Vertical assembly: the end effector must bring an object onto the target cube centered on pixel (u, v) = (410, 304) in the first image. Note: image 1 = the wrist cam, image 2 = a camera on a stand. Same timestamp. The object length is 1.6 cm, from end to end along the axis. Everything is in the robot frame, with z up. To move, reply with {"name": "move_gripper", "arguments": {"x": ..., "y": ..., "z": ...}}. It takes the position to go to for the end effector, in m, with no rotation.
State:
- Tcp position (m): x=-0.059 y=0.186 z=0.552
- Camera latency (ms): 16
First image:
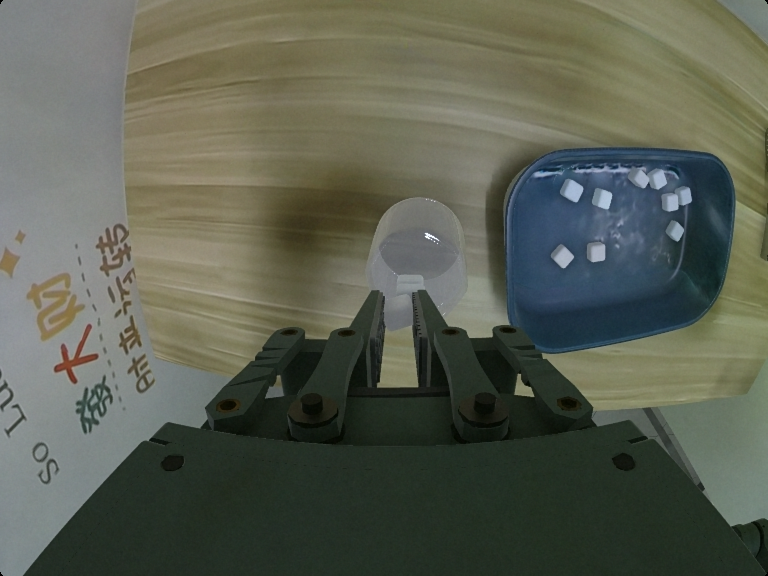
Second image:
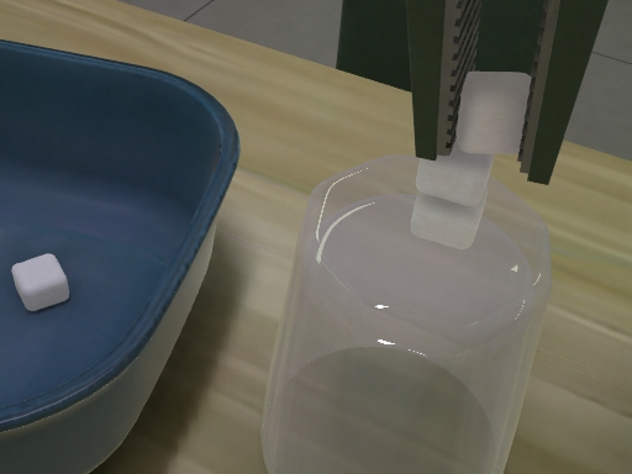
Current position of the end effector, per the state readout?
x=-0.059 y=0.186 z=0.552

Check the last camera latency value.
16 ms

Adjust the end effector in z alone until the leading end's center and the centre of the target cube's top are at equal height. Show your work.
Now at x=-0.059 y=0.186 z=0.552
Move by x=0.000 y=0.000 z=-0.002
x: -0.059 + 0.000 = -0.059
y: 0.186 + 0.000 = 0.186
z: 0.552 - 0.002 = 0.550
=> {"name": "move_gripper", "arguments": {"x": -0.059, "y": 0.186, "z": 0.550}}
